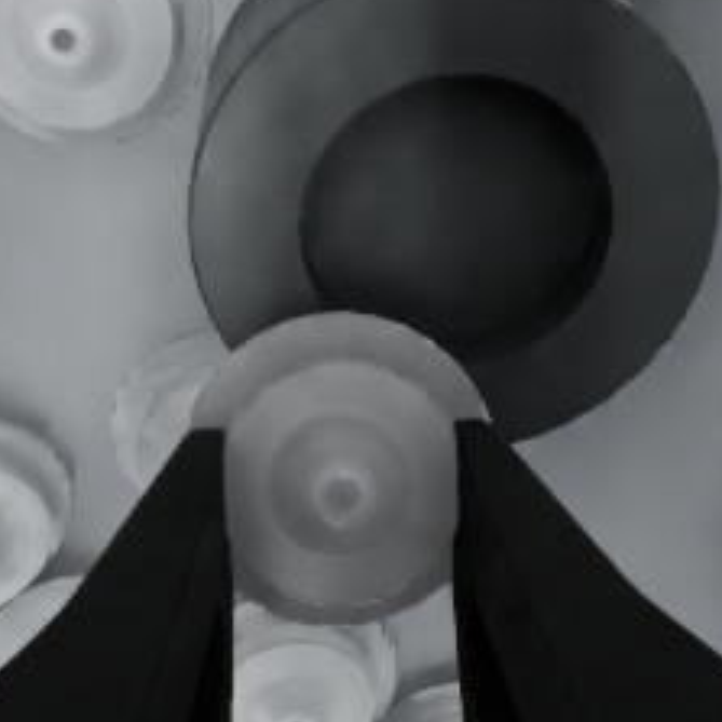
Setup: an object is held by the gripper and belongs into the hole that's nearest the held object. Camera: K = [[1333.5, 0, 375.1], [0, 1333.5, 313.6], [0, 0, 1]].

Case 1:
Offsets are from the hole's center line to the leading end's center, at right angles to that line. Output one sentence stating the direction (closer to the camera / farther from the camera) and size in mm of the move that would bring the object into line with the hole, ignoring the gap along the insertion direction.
Move it 15.6 mm closer to the camera.

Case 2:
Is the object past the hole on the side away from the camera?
Yes

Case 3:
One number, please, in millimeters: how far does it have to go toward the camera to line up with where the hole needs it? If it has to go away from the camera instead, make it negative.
+15.6 mm

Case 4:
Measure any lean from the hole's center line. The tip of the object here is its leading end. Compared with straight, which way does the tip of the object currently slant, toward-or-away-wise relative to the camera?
Away from the camera

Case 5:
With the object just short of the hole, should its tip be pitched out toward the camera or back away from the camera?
Out toward the camera

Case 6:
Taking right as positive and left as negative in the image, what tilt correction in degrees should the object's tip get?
3°

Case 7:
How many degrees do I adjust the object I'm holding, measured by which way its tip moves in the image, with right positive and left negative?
3°

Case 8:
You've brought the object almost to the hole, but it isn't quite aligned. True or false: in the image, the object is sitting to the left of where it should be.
True
